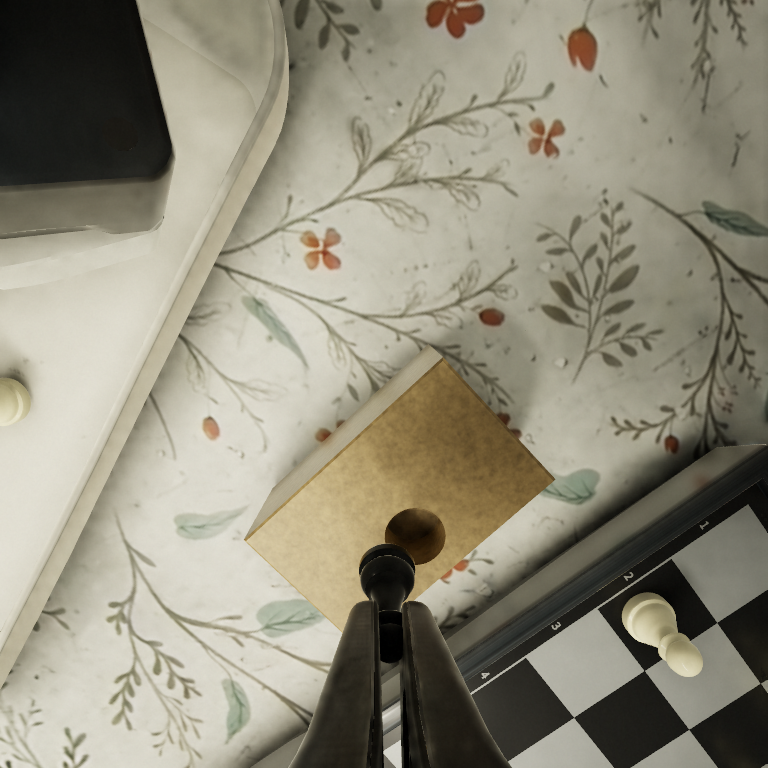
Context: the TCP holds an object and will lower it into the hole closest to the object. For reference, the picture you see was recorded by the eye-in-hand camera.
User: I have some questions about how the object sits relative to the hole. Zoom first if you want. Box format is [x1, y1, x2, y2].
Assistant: [210, 430, 460, 680]
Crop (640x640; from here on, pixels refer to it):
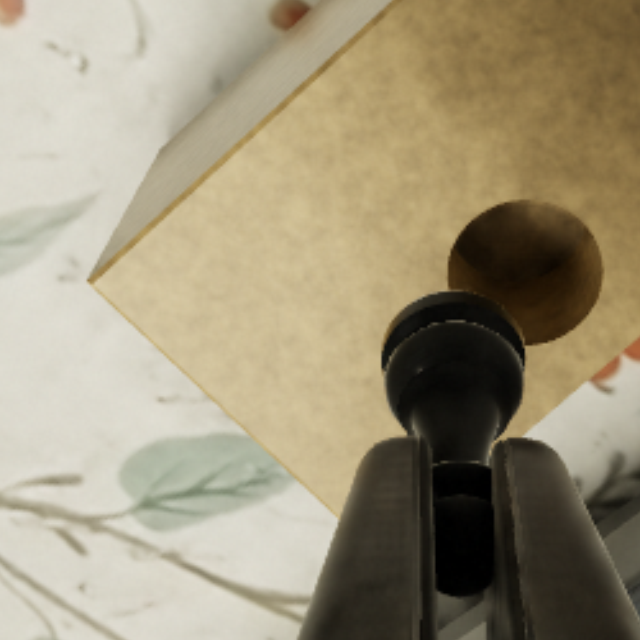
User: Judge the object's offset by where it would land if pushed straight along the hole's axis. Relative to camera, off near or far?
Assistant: Near
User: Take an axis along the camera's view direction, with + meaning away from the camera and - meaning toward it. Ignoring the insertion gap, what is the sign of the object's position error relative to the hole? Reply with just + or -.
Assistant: -
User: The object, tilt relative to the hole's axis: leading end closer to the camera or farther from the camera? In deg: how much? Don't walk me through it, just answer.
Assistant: closer, 9.9°
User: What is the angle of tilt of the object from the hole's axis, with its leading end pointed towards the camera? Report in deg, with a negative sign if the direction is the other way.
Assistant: 9.9
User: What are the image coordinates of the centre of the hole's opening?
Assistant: (525, 273)
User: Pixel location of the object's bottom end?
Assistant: (453, 346)
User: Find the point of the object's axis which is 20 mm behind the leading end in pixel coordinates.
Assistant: (460, 537)
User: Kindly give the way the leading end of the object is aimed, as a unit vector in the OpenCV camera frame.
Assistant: [-0.02, -0.33, 0.94]
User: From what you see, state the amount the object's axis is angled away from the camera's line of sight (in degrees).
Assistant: 39.7°
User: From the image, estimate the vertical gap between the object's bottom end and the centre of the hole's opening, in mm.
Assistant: 22.4 mm
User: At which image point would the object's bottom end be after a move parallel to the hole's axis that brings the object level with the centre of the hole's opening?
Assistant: (449, 232)
